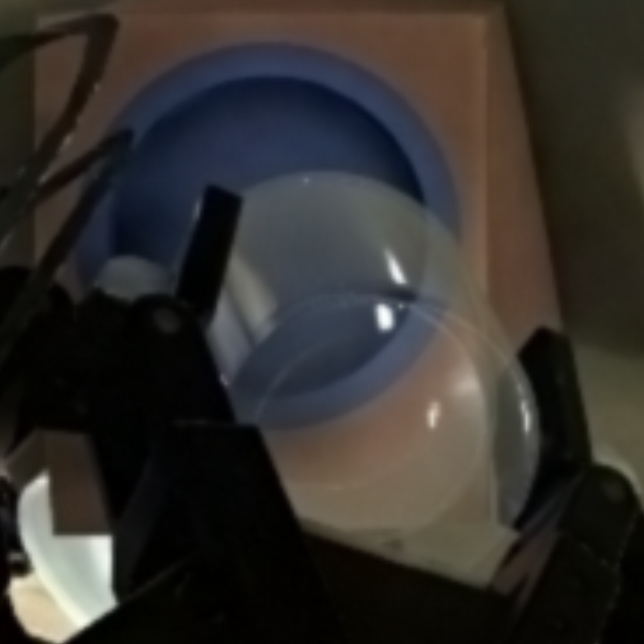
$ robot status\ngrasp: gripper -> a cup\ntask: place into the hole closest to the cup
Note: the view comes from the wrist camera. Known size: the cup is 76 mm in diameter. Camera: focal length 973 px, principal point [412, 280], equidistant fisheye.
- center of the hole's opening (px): [268, 237]
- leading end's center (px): [321, 336]
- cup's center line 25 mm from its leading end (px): [334, 363]
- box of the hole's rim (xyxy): [107, 75, 428, 397]
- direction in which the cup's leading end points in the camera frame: [-0.20, -0.16, 0.97]
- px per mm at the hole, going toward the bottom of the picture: 4.2
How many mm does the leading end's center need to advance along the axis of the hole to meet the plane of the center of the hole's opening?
Can't tell exactly from nearly end-on: roughly 0 to 21 mm. A side view would settle it.
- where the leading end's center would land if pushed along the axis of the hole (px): [319, 332]
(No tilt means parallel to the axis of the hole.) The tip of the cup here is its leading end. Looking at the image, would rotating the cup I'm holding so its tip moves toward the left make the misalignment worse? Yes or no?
Yes
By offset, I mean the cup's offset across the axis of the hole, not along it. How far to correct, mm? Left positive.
12 mm
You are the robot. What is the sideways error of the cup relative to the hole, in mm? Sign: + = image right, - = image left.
+12 mm
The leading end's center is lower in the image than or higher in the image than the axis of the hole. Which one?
lower
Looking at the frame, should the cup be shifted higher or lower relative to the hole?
Higher
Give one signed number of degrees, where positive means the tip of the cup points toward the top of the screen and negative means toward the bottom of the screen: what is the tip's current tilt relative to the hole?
6
